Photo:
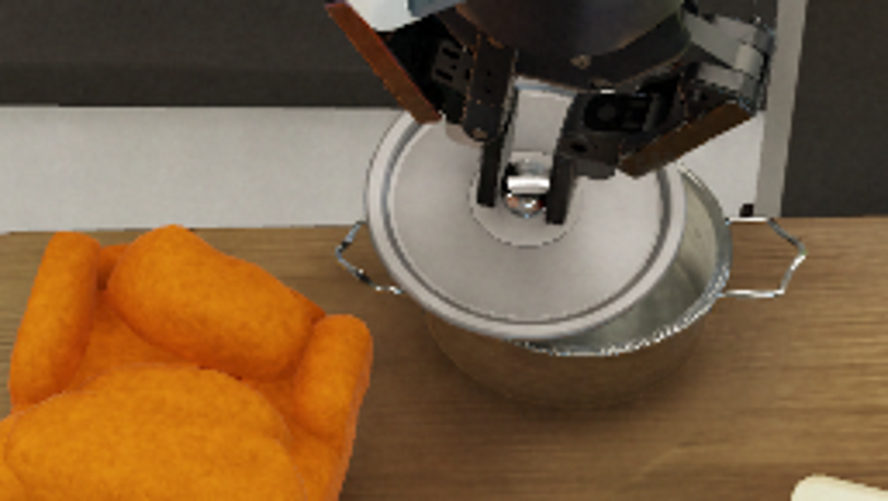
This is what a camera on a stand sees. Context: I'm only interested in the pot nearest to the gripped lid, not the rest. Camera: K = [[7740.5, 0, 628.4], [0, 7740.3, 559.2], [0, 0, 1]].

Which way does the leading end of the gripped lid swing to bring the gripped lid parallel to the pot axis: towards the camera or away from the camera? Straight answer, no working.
Towards

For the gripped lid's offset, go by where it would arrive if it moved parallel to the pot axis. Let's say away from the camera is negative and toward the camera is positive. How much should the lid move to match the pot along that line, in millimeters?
-7.7 mm

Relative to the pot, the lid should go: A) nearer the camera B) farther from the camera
B

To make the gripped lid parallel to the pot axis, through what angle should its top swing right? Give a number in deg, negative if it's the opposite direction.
0.7

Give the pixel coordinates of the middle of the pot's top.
[572, 238]

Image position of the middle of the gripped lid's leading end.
[521, 212]

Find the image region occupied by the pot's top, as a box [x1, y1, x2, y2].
[412, 125, 733, 355]

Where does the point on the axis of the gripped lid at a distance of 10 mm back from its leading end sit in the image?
[522, 195]

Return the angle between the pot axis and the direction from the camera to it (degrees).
45.0°

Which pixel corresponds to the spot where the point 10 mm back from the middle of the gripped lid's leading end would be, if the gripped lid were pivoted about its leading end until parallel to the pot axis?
[523, 189]

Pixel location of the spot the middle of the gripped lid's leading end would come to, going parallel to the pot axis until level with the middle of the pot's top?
[517, 249]
